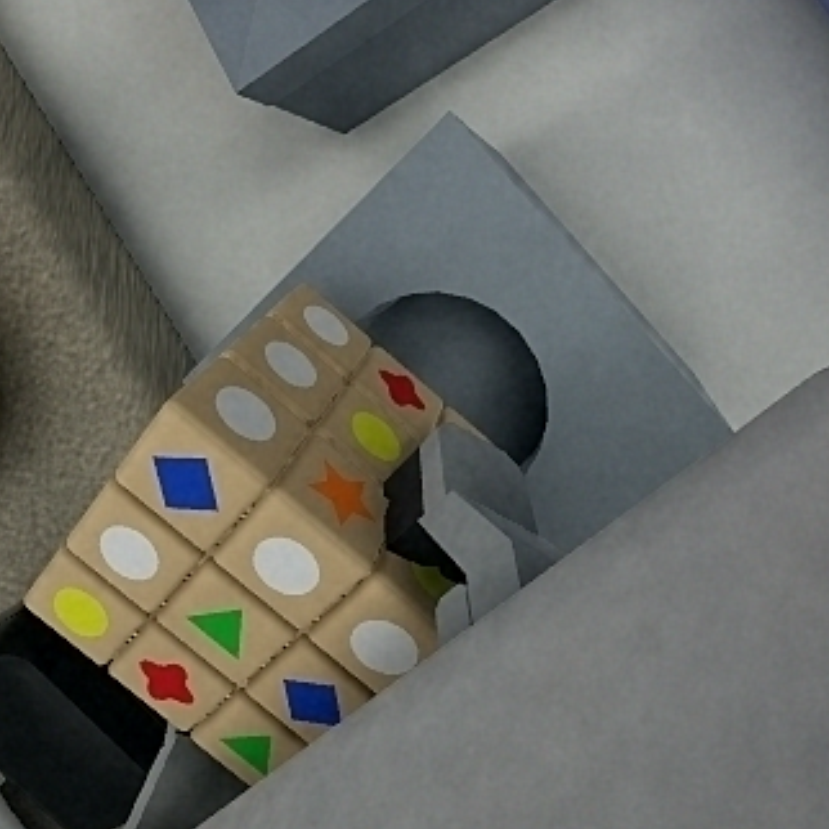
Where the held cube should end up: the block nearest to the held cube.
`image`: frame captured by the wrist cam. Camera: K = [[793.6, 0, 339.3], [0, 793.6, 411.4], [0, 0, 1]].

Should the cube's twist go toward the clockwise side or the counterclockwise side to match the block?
clockwise
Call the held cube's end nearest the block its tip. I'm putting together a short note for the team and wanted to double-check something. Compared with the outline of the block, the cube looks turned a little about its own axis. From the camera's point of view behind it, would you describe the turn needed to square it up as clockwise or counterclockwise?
Clockwise
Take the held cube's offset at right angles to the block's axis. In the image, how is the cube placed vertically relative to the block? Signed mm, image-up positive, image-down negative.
-9 mm
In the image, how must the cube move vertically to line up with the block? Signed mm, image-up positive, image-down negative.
+9 mm
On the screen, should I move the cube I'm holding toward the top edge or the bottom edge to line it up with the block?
top
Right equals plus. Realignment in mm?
18 mm
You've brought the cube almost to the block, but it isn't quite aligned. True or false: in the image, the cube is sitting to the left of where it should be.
True
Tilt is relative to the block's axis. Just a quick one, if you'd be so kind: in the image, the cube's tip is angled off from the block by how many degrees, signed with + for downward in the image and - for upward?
-14°
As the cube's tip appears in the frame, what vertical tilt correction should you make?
Tip tilted down
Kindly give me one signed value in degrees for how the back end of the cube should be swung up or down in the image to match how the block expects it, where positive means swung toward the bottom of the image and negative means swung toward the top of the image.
-14°
